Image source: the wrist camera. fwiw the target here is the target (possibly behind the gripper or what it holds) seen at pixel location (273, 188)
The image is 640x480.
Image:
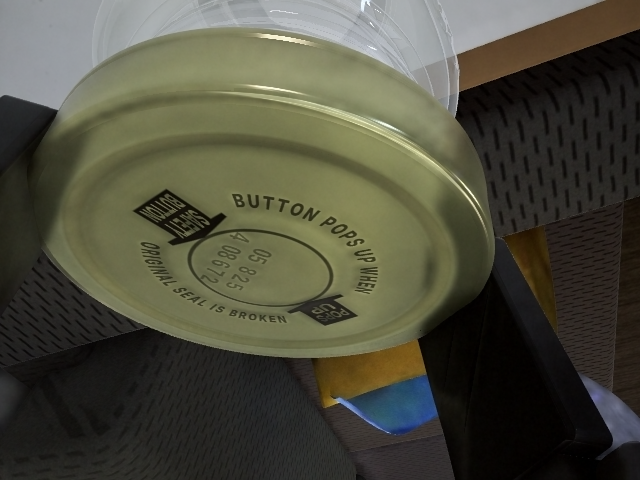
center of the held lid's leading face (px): (272, 218)
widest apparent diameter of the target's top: 339 px
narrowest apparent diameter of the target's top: 288 px
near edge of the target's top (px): (289, 10)
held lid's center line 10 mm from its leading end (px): (263, 271)
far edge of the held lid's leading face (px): (265, 309)
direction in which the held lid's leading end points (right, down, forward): [0.07, -0.81, 0.58]
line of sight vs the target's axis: 33 degrees
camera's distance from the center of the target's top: 8.5 cm
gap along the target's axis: 10 mm
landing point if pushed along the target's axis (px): (275, 186)
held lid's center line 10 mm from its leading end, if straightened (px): (268, 259)

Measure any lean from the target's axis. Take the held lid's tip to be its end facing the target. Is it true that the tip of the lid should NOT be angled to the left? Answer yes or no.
no

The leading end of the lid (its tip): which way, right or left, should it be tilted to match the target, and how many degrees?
Left, 3°

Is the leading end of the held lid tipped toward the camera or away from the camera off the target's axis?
toward

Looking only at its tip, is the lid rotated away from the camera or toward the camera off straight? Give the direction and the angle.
Toward the camera, 16°
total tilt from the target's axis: 16 degrees
